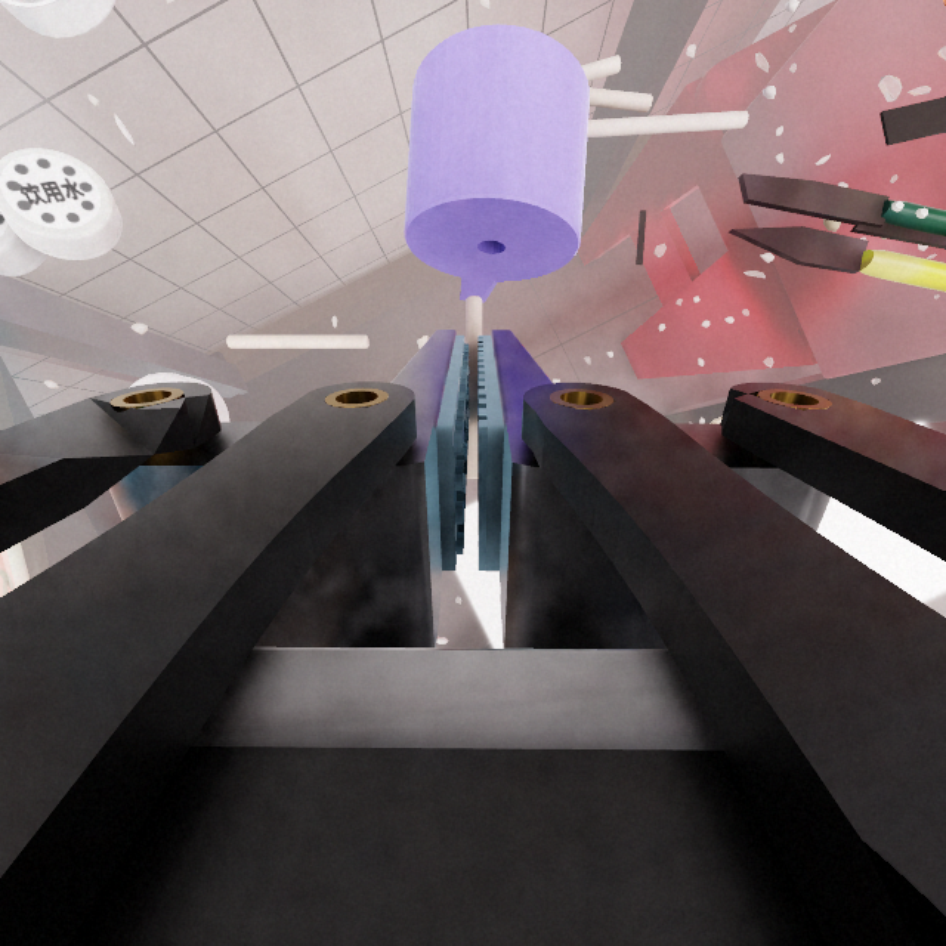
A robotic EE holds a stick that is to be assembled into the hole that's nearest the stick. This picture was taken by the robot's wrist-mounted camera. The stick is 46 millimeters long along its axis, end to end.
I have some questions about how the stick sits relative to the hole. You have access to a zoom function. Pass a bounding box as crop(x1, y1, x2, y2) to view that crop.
crop(320, 200, 580, 460)
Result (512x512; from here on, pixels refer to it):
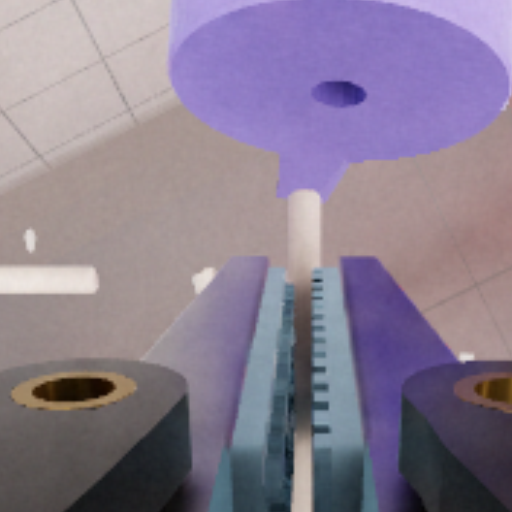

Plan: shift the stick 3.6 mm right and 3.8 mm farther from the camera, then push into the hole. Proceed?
Not yet. That move goes the wrong way. Swing the stick's rear end 3.3 degrees left, pivoting on its leading end. Move the stick 3.6 mm right and 3.8 mm closer to the camera. Then push it straight in.

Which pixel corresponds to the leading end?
(304, 193)

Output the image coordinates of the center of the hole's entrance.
(338, 94)

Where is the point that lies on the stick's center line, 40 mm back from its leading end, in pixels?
(303, 503)

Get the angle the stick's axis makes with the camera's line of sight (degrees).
68.6 degrees

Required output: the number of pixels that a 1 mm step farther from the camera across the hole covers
3.8

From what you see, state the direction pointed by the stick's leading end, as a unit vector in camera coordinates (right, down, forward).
[0.00, -1.00, 0.01]

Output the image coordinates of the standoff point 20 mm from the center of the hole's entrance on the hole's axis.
(328, 255)

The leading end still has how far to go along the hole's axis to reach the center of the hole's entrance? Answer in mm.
11.2 mm

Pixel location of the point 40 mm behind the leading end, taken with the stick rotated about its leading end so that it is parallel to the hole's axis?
(285, 503)
